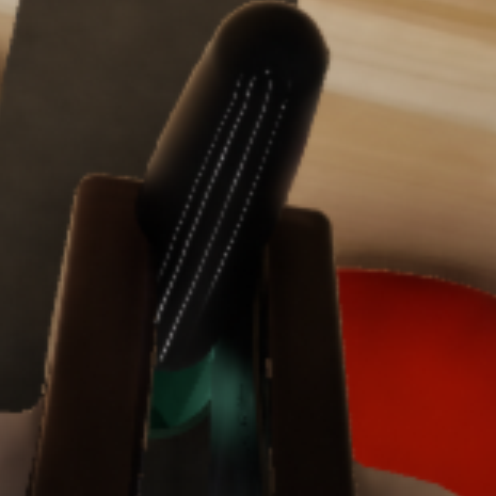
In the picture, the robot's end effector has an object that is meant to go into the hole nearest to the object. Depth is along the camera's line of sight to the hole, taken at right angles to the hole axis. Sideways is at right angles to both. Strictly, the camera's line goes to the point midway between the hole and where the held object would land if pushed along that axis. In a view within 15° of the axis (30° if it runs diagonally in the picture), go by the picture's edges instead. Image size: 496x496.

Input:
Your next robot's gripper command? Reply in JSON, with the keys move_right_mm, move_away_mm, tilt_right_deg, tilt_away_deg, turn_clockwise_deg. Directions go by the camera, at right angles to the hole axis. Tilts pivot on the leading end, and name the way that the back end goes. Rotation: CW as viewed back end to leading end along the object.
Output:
{"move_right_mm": 0.5, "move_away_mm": 0.1, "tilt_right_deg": 0, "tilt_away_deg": 0, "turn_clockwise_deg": 0}
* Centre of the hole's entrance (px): (152, 354)
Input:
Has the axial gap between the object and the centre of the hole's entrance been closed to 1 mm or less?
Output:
No
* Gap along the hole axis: 10.3 mm
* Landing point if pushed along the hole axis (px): (147, 353)
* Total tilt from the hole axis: 0°
